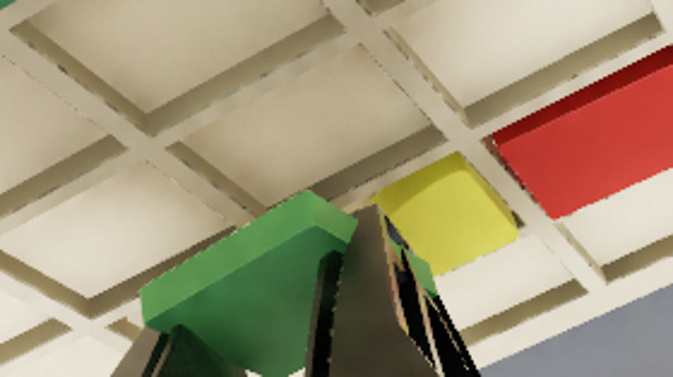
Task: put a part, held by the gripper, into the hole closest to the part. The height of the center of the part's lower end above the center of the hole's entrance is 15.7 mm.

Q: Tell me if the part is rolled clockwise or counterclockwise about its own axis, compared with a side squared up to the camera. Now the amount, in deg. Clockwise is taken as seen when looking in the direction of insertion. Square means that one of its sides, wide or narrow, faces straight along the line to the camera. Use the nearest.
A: counterclockwise, 31.7 degrees
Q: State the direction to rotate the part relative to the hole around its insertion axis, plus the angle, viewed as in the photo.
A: clockwise, 8.7°
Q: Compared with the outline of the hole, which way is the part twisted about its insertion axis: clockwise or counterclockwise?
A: It's twisted counterclockwise.
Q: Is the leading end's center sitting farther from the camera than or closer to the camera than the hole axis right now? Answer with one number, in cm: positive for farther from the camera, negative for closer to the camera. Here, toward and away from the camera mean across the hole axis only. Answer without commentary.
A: +0.1
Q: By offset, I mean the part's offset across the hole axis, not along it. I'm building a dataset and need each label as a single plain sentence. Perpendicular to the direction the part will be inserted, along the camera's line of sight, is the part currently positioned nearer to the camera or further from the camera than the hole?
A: It is positioned further from the camera.
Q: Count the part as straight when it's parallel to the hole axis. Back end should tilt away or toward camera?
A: away
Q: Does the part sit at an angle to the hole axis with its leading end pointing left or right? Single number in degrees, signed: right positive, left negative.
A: +2.8
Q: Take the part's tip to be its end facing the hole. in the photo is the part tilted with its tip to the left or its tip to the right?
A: right
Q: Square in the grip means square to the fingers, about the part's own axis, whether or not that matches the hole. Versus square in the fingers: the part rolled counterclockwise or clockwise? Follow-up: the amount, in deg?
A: counterclockwise, 9.4 degrees
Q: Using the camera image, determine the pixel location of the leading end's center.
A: (286, 275)
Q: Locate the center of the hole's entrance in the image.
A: (312, 144)
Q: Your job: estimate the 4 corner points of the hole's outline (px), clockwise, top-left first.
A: (165, 148), (359, 44), (448, 140), (272, 229)
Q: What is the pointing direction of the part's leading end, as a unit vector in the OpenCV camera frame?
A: [-0.16, -0.78, 0.61]
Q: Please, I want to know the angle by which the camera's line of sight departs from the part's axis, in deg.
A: 59.2 degrees
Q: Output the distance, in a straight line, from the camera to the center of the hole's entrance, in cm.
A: 16.9 cm
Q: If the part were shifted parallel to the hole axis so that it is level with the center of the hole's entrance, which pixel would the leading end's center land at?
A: (256, 167)
